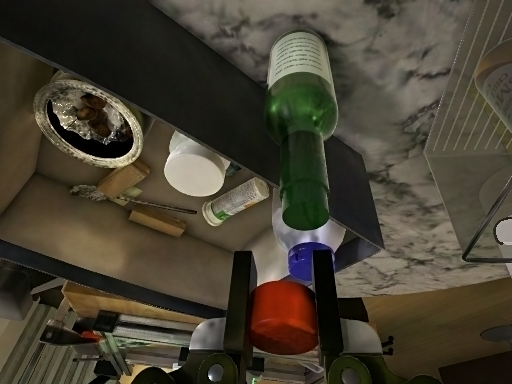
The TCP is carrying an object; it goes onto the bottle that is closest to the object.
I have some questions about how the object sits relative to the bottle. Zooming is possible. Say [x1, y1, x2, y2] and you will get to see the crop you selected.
[190, 110, 460, 380]
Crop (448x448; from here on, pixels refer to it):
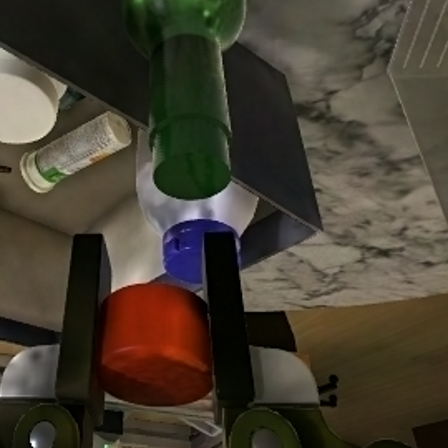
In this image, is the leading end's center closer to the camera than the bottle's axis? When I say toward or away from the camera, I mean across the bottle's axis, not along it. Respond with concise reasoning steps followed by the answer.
Leading end at [154, 315], bottle at [191, 177]
Gap along the axis ≈ 43.9 mm
Pushed straight on, it lands at [156, 166]
Its miss has a component of 11.7 px closer to the camera
Scale that way ≈ 2.15 px/mm
Offset = 11.7 / 2.15 = 5.4 mm
Answer: Yes
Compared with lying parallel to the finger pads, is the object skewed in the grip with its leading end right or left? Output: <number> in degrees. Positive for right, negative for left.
0
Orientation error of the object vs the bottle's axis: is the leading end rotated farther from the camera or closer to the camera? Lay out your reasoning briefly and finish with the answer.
Leading end at [154, 315]
10 mm back along its center line: [154, 357]
If it were straight, that would be at [154, 360]
The difference has a component of 2.4 px closer to the camera
At about 1.67 px/mm, that's 2.4 / 1.67 = 1.4 mm
Its rear end leans asin(1.4 / 10) = 8° that way, so its leading end points farther from the camera
Answer: Farther
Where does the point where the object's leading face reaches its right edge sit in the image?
[212, 316]
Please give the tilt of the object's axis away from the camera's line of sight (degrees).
59
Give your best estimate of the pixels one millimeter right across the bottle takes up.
3.5
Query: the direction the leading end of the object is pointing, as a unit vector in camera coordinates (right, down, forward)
[0.08, -0.64, 0.77]
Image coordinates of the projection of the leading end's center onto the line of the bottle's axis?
[198, 326]
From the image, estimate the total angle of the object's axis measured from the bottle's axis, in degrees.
8
